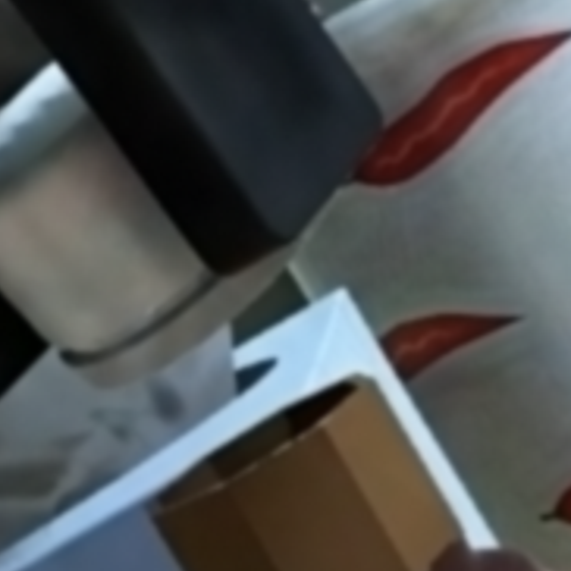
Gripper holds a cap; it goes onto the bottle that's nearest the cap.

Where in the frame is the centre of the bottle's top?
(257, 442)

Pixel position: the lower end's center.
(215, 258)

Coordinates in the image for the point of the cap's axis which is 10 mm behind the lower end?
(135, 176)

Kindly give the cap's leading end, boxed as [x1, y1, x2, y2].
[83, 134, 351, 392]

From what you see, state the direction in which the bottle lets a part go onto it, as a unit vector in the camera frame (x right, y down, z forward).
[0.49, 0.86, 0.11]

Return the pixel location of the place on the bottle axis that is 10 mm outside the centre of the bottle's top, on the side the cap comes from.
(200, 348)

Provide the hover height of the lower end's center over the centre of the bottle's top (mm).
16.8 mm

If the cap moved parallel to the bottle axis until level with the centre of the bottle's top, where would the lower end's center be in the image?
(315, 425)

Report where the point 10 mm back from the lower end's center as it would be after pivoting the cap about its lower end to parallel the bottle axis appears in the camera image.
(155, 157)

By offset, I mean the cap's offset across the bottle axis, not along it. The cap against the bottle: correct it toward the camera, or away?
away

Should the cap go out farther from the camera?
Yes

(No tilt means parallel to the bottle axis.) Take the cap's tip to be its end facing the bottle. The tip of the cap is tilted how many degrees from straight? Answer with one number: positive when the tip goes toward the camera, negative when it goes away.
-15°

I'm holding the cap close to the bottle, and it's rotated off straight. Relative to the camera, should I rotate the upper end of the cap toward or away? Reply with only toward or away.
away

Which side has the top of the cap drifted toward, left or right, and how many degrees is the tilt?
Left, 13°

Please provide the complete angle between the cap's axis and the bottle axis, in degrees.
20°
